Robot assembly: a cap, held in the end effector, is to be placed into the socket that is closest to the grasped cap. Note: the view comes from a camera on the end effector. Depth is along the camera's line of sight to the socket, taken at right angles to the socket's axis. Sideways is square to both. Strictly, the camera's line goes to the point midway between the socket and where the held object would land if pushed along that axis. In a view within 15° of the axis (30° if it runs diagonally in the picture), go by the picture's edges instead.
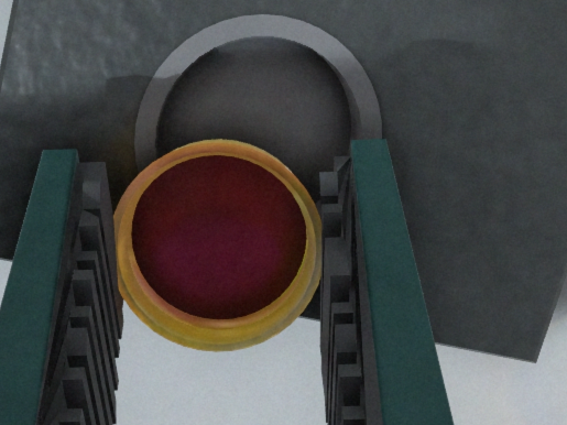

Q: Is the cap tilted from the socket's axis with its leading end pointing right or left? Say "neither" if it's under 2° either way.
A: Right
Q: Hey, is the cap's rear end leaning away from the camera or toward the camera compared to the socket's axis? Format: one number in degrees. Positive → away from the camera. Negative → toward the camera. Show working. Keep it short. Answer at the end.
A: Leading end at (219, 230)
10 mm back along its center line: (216, 250)
If it were straight, that would be at (230, 253)
The difference has a component of 9.5 px toward the camera
At about 7.61 px/mm, that's 9.5 / 7.61 = 1.2 mm
Its rear end leans asin(1.2 / 10) = 7° that way, so its leading end points away from the camera
Answer: -7
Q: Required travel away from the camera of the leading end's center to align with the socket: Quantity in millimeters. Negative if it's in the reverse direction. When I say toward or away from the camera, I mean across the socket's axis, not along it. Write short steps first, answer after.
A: Leading end at (219, 230), socket at (259, 141)
Gap along the axis ≈ 4.0 mm
Pushed straight in, it lands at (215, 222)
Its miss has a component of 47.1 px away from the camera
Scale that way ≈ 7.12 px/mm
Offset = 47.1 / 7.12 = 6.6 mm
Answer: -6.6
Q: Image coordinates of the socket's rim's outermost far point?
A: (308, 226)
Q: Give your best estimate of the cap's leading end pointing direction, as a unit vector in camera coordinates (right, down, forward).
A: [0.04, -0.25, 0.97]
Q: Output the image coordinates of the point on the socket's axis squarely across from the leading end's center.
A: (264, 148)
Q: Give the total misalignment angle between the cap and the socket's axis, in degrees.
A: 10°
